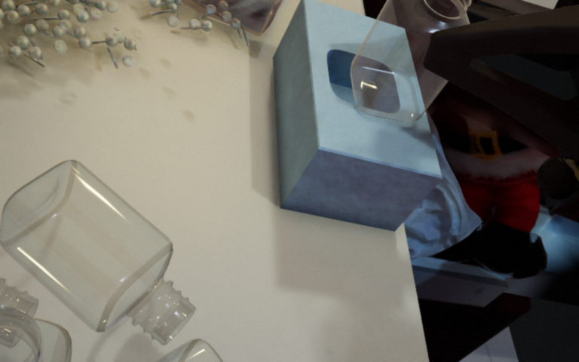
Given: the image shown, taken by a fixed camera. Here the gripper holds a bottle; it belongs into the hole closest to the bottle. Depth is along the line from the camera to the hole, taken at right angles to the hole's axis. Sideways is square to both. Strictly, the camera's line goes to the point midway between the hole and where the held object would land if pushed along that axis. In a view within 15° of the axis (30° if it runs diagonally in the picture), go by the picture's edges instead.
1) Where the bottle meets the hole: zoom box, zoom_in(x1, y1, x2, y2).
zoom_in(280, 10, 530, 260)
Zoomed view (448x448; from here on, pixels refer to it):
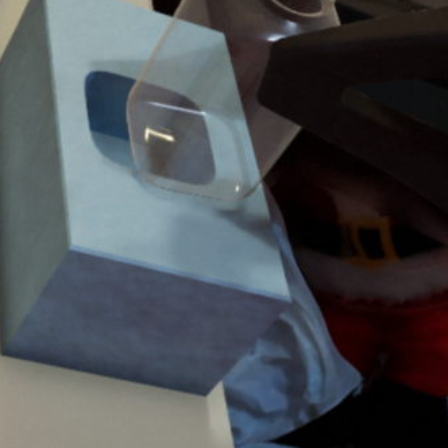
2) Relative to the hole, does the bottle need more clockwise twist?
Yes.
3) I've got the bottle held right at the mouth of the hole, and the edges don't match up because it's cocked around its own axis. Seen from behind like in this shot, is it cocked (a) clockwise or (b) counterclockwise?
b
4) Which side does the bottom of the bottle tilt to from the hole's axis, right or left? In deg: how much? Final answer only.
1 deg right
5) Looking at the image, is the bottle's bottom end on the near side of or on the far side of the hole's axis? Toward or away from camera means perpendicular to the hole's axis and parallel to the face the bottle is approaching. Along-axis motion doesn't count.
Near side
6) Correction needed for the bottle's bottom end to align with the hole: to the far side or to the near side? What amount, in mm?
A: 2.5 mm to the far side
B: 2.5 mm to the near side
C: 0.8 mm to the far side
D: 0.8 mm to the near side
A
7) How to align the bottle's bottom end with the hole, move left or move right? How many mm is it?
9.5 mm left
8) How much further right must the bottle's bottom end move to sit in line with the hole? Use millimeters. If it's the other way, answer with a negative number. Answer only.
-9.5
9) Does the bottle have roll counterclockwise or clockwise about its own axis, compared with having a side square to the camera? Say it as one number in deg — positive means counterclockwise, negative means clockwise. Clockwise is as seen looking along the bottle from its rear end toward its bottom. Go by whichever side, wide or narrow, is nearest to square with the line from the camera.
+32
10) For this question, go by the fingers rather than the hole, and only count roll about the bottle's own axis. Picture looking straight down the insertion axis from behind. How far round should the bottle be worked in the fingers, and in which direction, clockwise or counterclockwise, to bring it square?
3° clockwise
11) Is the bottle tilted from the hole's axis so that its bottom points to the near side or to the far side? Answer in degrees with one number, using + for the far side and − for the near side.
+5
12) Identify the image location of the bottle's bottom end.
(184, 151)
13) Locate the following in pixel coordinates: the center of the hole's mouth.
(149, 126)
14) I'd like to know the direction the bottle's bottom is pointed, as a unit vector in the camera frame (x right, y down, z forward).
[-0.32, 0.56, 0.77]
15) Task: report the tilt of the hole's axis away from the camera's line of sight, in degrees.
56
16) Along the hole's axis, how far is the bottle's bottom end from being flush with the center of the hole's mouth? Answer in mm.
1.3 mm
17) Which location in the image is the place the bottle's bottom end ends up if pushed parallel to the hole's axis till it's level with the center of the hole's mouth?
(181, 155)
